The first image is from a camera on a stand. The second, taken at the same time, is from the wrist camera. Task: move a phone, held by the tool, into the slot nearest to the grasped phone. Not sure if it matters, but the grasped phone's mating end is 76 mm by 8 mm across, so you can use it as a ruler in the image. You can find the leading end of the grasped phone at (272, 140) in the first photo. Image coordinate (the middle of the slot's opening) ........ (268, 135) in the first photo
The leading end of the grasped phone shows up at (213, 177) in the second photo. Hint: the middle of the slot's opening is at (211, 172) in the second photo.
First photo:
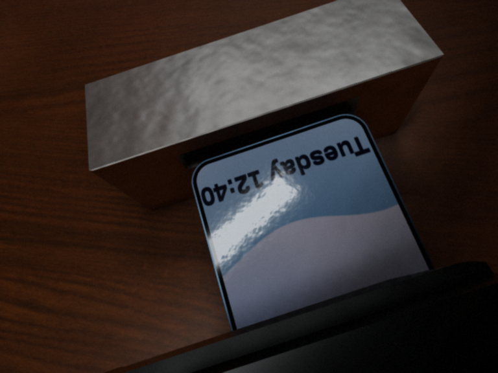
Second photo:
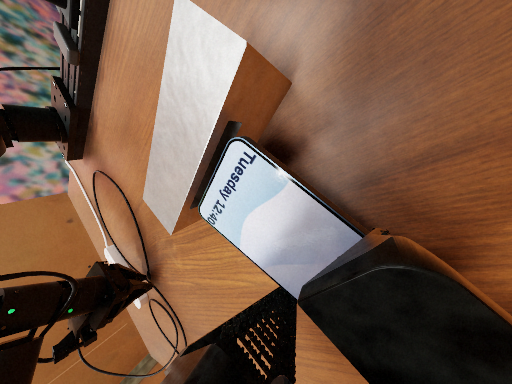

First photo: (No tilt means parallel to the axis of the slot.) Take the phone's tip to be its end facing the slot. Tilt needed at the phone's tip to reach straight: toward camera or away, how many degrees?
Away, 9°
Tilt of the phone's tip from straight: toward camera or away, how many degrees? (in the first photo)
Toward, 9°
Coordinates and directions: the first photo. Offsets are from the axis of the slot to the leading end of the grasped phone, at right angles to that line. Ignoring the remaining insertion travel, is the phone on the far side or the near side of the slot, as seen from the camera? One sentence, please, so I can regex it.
It is on the near side.
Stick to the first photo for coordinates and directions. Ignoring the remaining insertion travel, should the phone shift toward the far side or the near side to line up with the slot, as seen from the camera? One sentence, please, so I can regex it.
It should shift toward the far side.
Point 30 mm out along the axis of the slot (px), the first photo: (291, 194)
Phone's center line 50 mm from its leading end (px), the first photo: (314, 254)
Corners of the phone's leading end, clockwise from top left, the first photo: (196, 162), (349, 110), (344, 119), (201, 167)
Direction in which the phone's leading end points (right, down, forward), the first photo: [-0.30, -0.92, 0.26]
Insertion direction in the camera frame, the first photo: [-0.27, -0.87, 0.40]
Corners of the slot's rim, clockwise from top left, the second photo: (228, 120), (242, 122), (201, 204), (188, 210)
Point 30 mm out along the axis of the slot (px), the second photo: (239, 201)
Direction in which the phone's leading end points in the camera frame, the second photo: [-0.77, -0.63, 0.09]
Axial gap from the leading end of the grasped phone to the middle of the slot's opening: 5 mm
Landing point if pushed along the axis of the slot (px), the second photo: (209, 172)
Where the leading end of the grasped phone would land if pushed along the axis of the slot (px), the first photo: (269, 132)
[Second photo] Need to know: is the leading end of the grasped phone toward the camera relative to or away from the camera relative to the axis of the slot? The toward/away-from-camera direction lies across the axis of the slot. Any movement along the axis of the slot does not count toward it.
Toward
